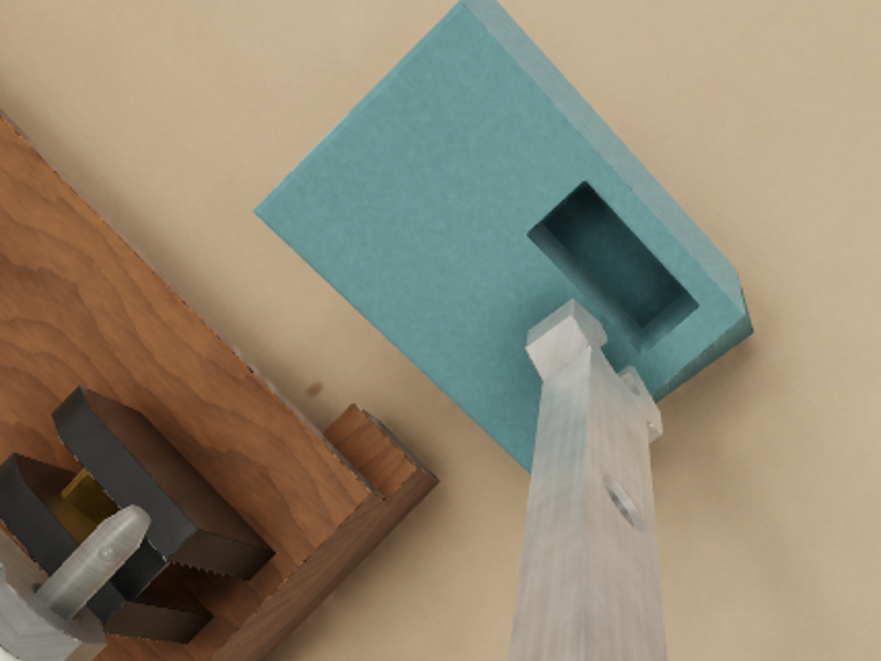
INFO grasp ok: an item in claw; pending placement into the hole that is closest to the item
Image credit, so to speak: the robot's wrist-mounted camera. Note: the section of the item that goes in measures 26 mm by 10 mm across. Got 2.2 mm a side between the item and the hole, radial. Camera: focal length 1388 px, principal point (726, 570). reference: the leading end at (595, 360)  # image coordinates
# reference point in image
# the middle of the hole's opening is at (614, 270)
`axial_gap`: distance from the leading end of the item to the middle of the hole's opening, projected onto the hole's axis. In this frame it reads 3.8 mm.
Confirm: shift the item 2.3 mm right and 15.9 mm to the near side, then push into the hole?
Not yet. Swing the item's back end 3.7 degrees to the far side, pivoting on its leading end. Roll it 6.4 degrees counterclockwise, as seen from its back end. Then make that move, and guide it straight in.
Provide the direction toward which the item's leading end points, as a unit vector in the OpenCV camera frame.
[-0.08, -0.43, 0.90]
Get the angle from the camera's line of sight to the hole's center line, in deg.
16.7
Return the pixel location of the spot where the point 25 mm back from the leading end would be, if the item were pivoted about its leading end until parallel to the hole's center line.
(591, 413)
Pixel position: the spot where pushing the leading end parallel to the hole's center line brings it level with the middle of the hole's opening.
(596, 353)
